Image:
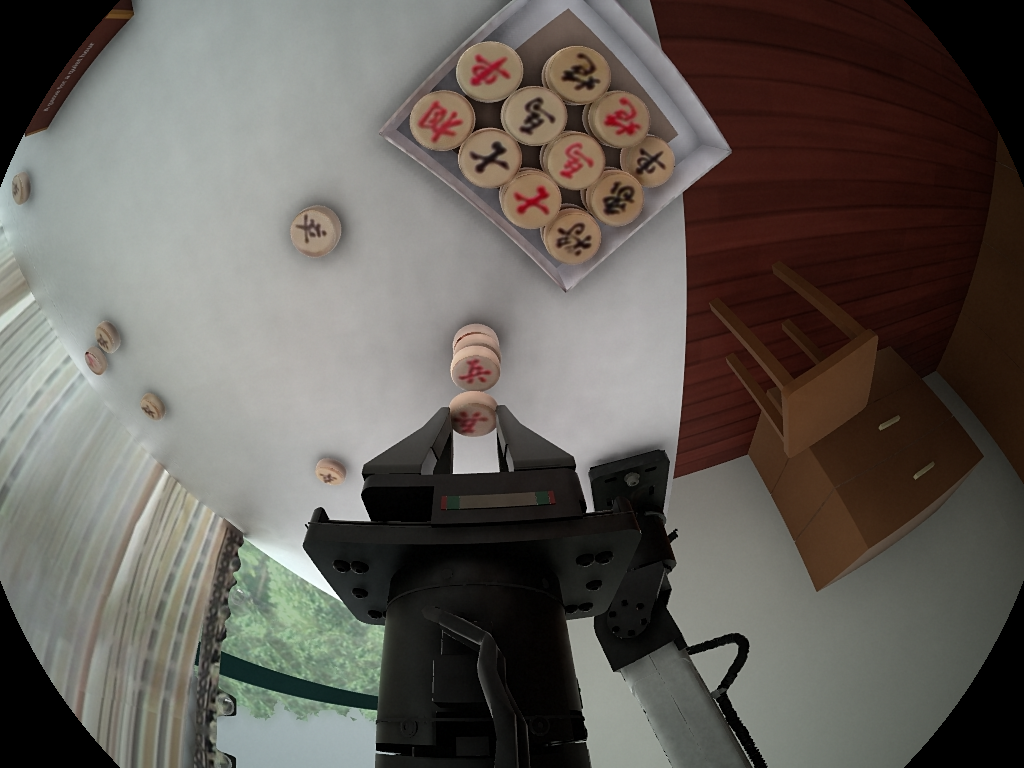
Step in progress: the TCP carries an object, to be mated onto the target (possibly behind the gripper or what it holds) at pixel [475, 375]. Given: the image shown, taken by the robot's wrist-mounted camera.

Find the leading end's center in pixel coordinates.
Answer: (473, 407)

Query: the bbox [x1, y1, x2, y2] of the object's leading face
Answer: [448, 389, 498, 424]

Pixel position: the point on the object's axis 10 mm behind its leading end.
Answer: (473, 421)

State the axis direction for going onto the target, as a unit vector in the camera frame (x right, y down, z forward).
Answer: [-0.08, -0.64, 0.76]

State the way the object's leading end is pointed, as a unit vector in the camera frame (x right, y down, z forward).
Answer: [-0.08, -0.66, 0.75]

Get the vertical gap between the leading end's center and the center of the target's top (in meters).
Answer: 0.0117 m

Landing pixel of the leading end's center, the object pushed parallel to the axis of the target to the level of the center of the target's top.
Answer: (473, 393)

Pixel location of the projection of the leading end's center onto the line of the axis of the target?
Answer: (475, 389)

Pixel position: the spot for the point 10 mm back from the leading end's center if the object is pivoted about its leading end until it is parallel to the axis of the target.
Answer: (473, 421)

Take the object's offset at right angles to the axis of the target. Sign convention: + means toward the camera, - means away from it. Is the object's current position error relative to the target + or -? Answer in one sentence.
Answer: The error is -.

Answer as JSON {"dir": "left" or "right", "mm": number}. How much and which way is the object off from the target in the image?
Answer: {"dir": "left", "mm": 1.2}

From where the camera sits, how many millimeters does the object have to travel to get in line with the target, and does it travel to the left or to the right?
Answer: 1.2 mm, to the right

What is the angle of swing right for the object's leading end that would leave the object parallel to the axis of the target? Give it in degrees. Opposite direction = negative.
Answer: -0.1

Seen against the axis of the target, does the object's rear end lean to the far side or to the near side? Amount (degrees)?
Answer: Far side, 1.1°

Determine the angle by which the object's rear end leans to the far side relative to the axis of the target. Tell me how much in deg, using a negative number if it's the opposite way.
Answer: 1.1

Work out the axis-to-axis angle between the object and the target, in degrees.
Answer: 1.1°
